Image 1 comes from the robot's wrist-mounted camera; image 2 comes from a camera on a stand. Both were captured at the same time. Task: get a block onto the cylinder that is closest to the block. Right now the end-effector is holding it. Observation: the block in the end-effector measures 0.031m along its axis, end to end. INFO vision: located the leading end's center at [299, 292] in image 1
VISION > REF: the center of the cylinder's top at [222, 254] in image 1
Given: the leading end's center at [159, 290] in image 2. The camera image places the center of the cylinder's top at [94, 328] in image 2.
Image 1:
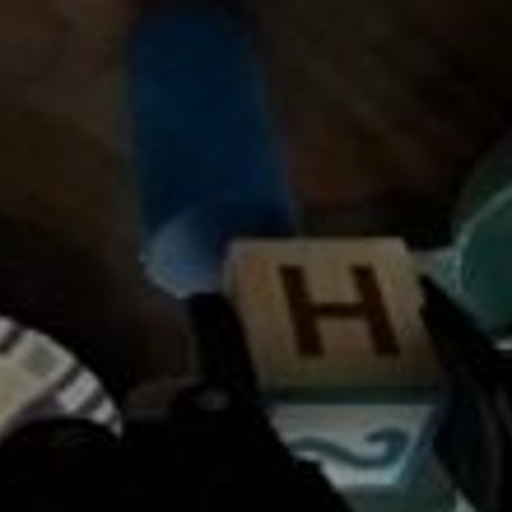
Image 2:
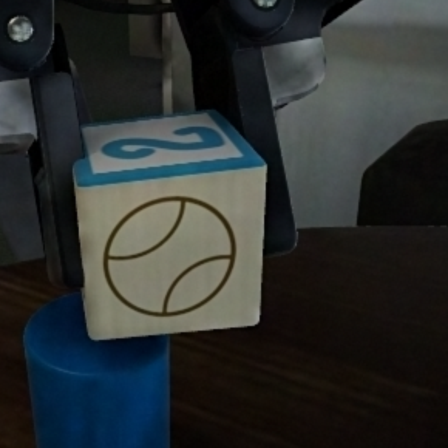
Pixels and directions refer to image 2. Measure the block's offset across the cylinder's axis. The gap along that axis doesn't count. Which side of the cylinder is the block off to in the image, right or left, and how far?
Right, 12.9 mm
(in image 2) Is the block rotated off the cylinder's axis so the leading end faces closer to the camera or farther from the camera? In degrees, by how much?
Closer, 1°
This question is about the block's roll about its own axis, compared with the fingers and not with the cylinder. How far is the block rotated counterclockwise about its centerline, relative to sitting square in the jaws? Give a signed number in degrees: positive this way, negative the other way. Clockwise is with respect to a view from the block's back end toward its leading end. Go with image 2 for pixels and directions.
-7
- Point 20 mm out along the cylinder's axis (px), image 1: [238, 345]
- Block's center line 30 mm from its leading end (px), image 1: [336, 442]
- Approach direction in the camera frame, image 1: [-0.07, -0.71, 0.70]
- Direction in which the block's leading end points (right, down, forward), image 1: [-0.07, -0.70, 0.71]
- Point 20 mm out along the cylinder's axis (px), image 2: [89, 242]
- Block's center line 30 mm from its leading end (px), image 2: [155, 146]
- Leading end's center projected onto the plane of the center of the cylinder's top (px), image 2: [159, 324]
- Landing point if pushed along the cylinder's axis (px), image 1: [291, 256]
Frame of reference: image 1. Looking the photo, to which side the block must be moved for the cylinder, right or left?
Left
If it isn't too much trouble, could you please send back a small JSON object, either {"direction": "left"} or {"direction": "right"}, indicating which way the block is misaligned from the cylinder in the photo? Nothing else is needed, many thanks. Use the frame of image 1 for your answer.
{"direction": "right"}
